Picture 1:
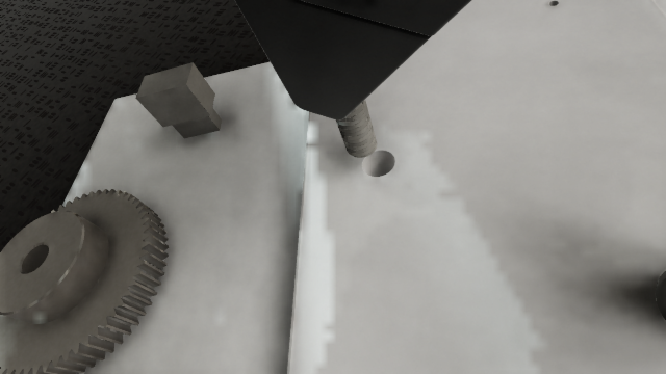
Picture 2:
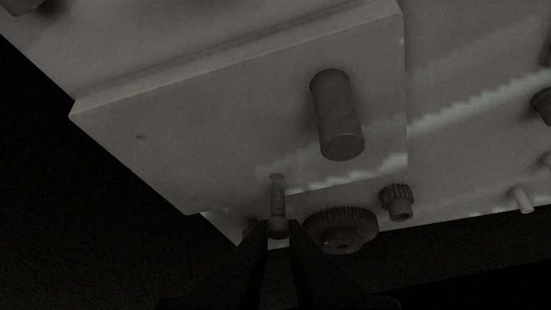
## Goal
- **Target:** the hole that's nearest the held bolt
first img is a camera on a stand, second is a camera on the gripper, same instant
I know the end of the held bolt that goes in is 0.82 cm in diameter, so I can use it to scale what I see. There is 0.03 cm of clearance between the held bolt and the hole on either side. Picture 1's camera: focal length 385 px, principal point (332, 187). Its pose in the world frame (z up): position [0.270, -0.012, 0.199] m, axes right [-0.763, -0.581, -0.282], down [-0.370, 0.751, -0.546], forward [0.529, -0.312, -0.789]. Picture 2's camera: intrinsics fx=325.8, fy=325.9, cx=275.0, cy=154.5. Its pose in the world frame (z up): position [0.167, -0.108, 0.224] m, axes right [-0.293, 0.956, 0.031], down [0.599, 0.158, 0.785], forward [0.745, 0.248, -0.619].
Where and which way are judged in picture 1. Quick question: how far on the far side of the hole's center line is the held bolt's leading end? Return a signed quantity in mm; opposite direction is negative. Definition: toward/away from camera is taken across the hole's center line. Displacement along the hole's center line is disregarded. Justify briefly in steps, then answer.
Picture 1: leading end at (361, 146), hole at (378, 162)
Picture 2: leading end at (277, 190), hole at (276, 177)
Let g be the gap along the axis, d the offset away from picture 1's camera, and s the offset to the right in picture 1
s ≈ -2.9 mm
In picture 1 it looks 5.5 mm out along the axis: 0.62 g + 0.78 d + 0.02 s = 5.5
In picture 2 it looks 0.2 mm across the axis (right is positive): -0.87 d - 0.5 s = 0.2
Solving: g = 7.2 mm, d = 1.4 mm
Answer: +1.4

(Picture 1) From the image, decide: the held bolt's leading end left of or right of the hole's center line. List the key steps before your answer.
Leading end at (361, 146), hole at (378, 162)
Gap along the axis ≈ 7.1 mm
Pushed straight in, it lands at (367, 162)
Its miss has a component of 10.3 px left
Scale that way ≈ 3.6 px/mm
Offset = 10.3 / 3.6 = 2.9 mm
Answer: Left

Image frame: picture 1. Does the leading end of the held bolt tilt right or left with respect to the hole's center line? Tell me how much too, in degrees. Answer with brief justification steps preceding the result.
Leading end at (361, 146)
10 mm back along its center line: (353, 120)
If it were straight, that would be at (352, 120)
The difference has a component of 1.1 px right
At about 4.09 px/mm, that's 1.1 / 4.09 = 0.3 mm
Its tail end leans asin(0.3 / 10) = 2° that way, so its leading end points left
Answer: Left, 2 degrees

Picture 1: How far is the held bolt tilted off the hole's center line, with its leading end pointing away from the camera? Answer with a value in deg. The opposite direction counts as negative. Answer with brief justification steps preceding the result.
Leading end at (361, 146)
10 mm back along its center line: (353, 120)
If it were straight, that would be at (352, 120)
The difference has a component of 0.2 px away from the camera
At about 2.87 px/mm, that's 0.2 / 2.87 = 0.1 mm
Its tail end leans asin(0.1 / 10) = 1° that way, so its leading end points towards the camera
Answer: -1
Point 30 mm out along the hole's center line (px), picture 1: (352, 80)
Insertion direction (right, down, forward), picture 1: [0.28, 0.55, 0.79]
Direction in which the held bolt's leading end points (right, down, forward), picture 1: [0.26, 0.56, 0.79]
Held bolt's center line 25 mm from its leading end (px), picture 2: (278, 229)
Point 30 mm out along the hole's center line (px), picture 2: (278, 223)
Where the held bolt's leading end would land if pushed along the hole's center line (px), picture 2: (277, 180)

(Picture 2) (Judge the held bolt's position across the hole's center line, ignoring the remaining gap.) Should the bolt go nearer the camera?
Yes

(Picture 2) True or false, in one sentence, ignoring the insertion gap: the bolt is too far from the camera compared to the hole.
True, it is too far from the camera.
